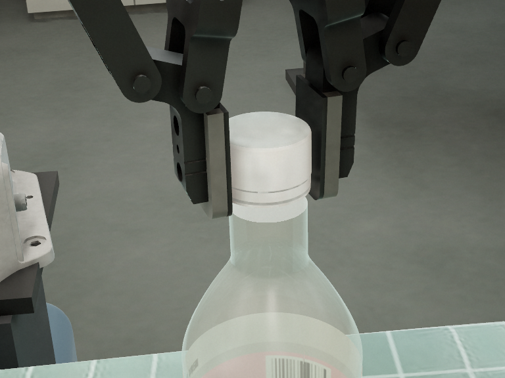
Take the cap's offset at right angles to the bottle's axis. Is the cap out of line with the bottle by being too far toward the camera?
No
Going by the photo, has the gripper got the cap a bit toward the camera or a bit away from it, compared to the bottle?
A bit away from the camera, 5 mm.
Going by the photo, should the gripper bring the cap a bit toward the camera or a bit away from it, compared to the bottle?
A bit toward the camera, 5 mm.
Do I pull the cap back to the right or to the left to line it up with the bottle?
right
